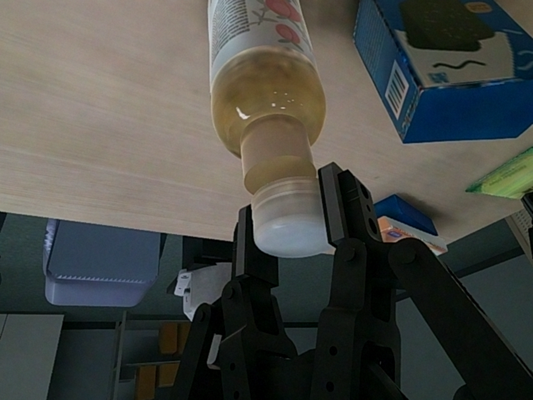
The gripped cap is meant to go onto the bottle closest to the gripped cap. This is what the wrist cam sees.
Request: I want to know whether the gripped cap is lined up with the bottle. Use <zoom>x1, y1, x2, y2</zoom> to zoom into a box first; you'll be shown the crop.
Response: <zoom>180, 90, 360, 270</zoom>
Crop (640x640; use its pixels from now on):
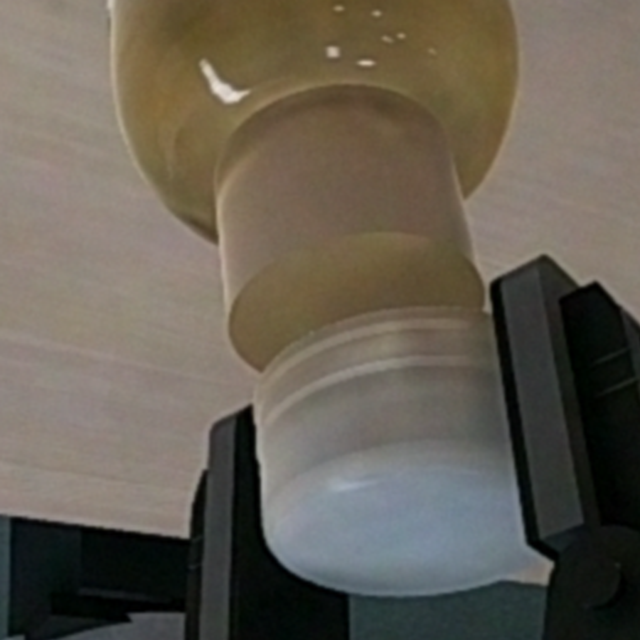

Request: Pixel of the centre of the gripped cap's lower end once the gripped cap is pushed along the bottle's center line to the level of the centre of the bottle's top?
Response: [394, 326]

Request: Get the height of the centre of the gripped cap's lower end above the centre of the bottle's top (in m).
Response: 0.0115 m

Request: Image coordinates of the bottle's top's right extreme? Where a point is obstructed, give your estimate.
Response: [486, 293]

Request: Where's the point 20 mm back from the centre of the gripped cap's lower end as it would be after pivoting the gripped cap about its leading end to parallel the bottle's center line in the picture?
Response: [433, 533]

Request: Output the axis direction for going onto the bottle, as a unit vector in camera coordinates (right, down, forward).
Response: [-0.12, -0.84, 0.53]

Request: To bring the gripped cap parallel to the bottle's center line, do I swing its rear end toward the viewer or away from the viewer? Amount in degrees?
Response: 0°

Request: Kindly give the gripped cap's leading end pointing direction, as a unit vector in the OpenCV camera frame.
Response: [-0.05, -0.85, 0.53]

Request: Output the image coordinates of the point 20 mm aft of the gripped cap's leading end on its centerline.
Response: [423, 534]

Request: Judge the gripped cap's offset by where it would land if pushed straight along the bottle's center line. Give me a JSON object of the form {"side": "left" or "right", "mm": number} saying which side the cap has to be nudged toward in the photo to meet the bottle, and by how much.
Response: {"side": "left", "mm": 4.8}

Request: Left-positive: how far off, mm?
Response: -4.8 mm

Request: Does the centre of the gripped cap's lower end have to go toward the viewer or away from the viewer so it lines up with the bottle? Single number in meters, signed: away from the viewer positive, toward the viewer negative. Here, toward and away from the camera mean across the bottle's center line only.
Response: -0.0036

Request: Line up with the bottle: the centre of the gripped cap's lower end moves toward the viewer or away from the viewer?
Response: Toward

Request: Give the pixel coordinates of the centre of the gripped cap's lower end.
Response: [407, 396]
